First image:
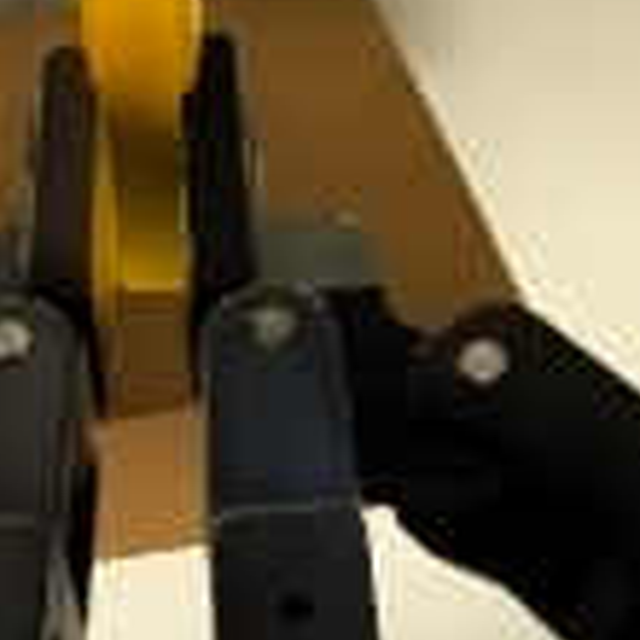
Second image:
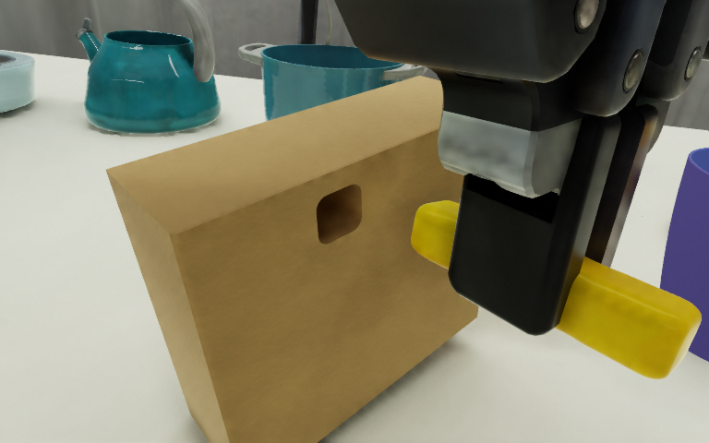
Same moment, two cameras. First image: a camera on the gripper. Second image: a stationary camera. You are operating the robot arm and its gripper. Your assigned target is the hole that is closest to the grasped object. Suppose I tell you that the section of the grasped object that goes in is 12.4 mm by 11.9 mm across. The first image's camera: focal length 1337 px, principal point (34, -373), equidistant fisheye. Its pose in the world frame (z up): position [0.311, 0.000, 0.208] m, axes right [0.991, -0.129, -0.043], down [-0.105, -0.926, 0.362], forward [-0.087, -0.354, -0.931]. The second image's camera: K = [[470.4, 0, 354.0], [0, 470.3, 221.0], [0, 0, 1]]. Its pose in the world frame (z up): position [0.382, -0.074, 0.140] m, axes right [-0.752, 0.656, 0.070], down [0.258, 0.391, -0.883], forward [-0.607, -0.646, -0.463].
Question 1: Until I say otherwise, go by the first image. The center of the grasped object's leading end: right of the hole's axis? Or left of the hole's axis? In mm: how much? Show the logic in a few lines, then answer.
Leading end at (162, 264), hole at (233, 328)
Gap along the axis ≈ 20.0 mm
Pushed straight in, it lands at (172, 356)
Its miss has a component of 62.7 px left
Scale that way ≈ 7.27 px/mm
Offset = 62.7 / 7.27 = 8.6 mm
Final answer: 8.6 mm left
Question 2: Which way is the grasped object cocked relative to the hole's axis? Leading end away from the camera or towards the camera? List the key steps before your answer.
If it were straight, the grasped object would be seen about 41° from end-on
It's seen about 39° from end-on
Its tail end leans 41 - 39 = 2° towards the camera, so its leading end points away from the camera
Final answer: away
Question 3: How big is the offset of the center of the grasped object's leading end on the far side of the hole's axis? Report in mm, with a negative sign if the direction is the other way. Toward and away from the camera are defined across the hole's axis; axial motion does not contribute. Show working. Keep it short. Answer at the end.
The first image: leading end at (162, 264), hole at (233, 328)
The second image: leading end at (425, 222), hole at (340, 214)
Let g be the gap along the axis, d the offset away from the first image's camera, and s the offset to the right in the first image
s ≈ -8.6 mm
In the first image it looks 9.1 mm out along the axis: 0.62 g + 0.78 d + 0.03 s = 9.1
In the second image it looks -8.5 mm across the axis (down is positive): 0.78 d + 0.62 s = -8.5
Solving: g = 20.2 mm, d = -4.1 mm
Final answer: -4.1
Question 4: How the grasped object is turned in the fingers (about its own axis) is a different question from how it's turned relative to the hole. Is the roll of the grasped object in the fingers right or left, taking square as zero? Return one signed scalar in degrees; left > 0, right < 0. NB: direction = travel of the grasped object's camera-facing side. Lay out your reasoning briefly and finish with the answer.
Across its leading end, its midline runs from (120, 263) to (205, 265)
Square in the fingers, that would run from (119, 266) to (205, 262)
So it's rolled about 5° left
Final answer: +5
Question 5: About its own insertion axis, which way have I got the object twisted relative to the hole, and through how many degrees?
Clockwise, through 14 degrees.
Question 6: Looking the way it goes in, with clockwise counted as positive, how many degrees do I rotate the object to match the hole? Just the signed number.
-14
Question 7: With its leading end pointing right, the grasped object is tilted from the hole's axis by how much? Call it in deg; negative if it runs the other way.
-1
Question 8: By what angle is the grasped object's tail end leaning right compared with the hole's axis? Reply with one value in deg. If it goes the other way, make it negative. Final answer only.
+1
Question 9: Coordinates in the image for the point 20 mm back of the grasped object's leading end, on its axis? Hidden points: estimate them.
(153, 160)
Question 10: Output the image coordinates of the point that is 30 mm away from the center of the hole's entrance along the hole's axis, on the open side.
(224, 183)
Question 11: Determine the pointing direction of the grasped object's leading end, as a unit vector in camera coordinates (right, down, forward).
[0.11, 0.91, 0.40]
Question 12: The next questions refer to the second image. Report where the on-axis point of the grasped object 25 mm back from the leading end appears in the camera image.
(522, 268)
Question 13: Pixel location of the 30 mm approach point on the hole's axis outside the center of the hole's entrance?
(431, 269)
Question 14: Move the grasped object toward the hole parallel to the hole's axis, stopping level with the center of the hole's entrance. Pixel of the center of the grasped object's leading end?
(366, 191)
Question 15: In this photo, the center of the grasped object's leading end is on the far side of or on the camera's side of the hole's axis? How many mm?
4.7 mm to the far side
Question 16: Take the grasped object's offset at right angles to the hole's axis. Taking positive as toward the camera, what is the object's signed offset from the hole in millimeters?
-4.7 mm
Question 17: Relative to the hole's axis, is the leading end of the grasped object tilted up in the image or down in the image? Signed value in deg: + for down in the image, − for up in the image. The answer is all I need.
+1
